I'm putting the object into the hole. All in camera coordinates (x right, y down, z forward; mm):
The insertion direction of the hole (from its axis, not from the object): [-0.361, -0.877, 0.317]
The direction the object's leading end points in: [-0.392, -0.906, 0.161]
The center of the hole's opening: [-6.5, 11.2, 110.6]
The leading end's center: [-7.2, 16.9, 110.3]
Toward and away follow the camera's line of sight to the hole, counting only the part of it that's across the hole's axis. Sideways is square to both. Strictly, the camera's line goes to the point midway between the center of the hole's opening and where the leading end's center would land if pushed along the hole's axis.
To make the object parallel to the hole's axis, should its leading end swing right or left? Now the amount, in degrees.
Right, 2°
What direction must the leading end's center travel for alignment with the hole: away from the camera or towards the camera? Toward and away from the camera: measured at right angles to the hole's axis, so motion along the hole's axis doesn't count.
Towards
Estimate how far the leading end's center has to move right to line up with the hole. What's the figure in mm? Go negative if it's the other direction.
2.6
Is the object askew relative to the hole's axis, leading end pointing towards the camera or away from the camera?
Towards
